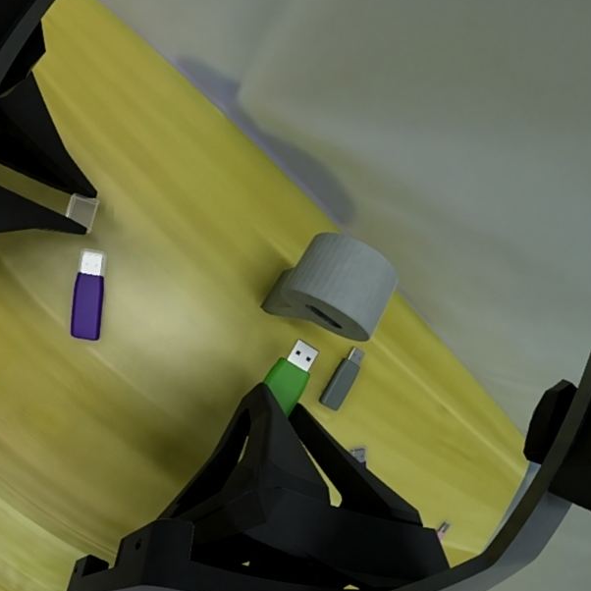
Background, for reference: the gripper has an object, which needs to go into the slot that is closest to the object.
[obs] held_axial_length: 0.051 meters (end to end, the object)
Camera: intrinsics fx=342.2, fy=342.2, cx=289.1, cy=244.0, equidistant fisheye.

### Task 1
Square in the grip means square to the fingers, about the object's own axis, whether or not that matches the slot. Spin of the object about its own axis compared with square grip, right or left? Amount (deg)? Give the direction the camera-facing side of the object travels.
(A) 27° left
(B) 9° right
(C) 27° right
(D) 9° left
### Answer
D
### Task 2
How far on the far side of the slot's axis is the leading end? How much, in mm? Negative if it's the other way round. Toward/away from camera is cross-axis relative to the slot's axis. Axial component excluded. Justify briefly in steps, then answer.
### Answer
Leading end at (308, 344), slot at (324, 316)
Gap along the axis ≈ 14.3 mm
Pushed straight in, it lands at (323, 319)
Its miss has a component of 2.3 px away from the camera
Scale that way ≈ 0.49 px/mm
Offset = 2.3 / 0.49 = 4.7 mm
Answer: 4.7
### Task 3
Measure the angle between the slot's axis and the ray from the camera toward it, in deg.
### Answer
77
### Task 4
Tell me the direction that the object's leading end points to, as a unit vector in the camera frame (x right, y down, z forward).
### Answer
[0.51, -0.78, 0.37]
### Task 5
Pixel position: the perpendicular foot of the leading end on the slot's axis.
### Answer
(308, 343)
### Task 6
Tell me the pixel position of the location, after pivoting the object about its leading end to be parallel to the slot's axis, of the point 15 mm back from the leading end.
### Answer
(291, 372)
